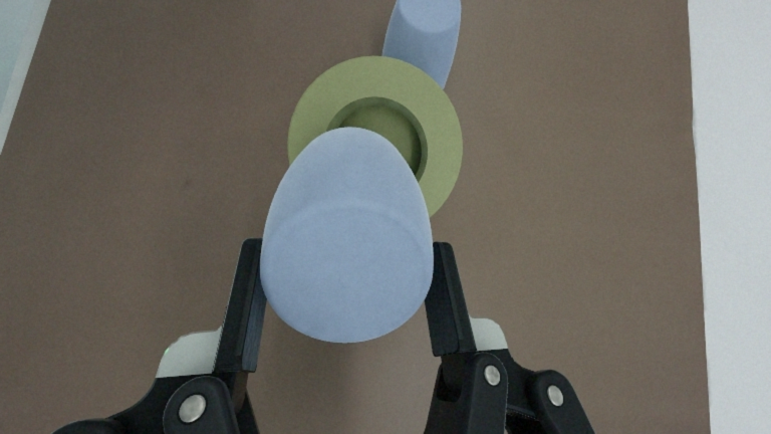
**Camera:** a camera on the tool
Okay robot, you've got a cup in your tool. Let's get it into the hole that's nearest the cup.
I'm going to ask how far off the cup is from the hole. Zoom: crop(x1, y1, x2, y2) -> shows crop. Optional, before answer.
crop(180, 0, 510, 330)
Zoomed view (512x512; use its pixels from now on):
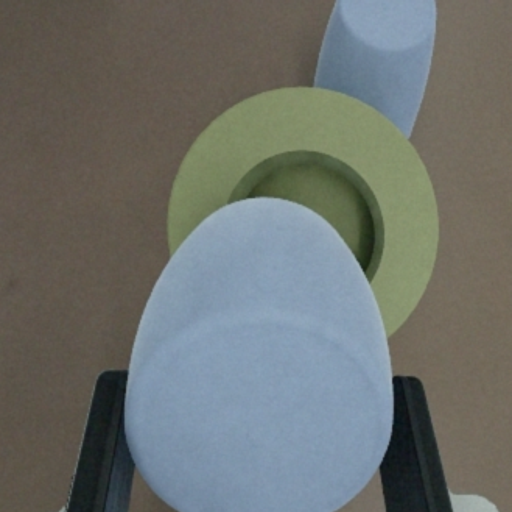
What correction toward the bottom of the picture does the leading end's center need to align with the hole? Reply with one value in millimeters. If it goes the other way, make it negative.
-22.2
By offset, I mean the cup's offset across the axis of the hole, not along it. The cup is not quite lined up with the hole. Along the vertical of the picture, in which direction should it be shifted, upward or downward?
Upward
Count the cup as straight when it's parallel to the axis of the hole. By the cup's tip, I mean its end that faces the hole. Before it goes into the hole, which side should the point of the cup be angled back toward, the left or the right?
It should be angled back toward the right.
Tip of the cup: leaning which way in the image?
Left
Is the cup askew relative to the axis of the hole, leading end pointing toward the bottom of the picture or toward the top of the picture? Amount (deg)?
Up, 8°
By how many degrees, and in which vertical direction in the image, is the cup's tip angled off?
8° up
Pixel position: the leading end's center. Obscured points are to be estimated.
[268, 291]
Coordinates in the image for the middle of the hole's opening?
[302, 238]
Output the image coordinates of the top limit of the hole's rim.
[302, 150]
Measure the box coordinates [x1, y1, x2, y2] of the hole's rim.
[221, 150, 384, 319]
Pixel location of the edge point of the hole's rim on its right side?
[384, 238]
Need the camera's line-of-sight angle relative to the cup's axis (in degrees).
16°
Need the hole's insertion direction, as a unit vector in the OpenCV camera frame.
[0.00, -0.24, 0.97]
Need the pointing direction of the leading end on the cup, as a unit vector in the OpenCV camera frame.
[-0.11, -0.38, 0.92]
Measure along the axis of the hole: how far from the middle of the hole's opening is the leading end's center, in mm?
Hard to tell from nearly end-on: about 18 to 38 mm. A look from the side would help.
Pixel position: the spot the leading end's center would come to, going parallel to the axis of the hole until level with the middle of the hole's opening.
[274, 285]
